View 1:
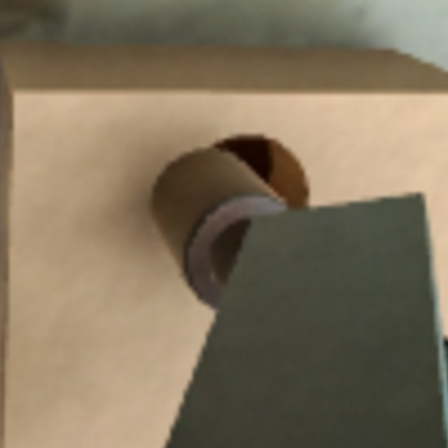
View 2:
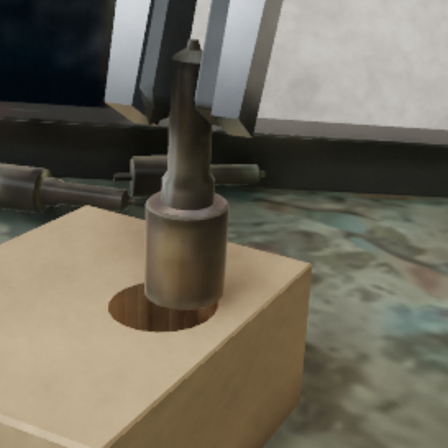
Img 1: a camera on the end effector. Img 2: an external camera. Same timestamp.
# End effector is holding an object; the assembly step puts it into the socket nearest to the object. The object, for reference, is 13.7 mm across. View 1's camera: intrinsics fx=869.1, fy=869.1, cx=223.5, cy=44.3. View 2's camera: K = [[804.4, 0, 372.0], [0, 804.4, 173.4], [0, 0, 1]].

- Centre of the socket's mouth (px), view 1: (242, 203)
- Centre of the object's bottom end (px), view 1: (202, 200)
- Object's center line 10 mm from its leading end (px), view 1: (226, 230)
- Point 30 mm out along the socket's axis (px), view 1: (337, 314)
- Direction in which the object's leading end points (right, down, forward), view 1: [-0.29, -0.17, 0.94]
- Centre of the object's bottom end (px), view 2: (184, 291)
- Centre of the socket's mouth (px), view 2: (163, 304)
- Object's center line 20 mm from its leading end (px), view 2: (188, 186)
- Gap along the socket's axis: 0 mm
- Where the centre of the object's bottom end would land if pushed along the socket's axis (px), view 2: (184, 293)
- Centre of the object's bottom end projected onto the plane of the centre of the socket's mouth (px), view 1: (202, 199)

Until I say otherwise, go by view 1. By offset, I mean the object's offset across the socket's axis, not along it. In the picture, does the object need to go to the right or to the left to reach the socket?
It needs to go to the right.

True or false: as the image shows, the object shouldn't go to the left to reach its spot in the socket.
True

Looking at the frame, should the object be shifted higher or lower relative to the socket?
Lower

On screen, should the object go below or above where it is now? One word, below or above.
below

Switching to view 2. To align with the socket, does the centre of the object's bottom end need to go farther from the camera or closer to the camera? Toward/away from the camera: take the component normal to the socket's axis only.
Closer

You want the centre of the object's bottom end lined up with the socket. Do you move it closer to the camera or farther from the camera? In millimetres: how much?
4 mm closer
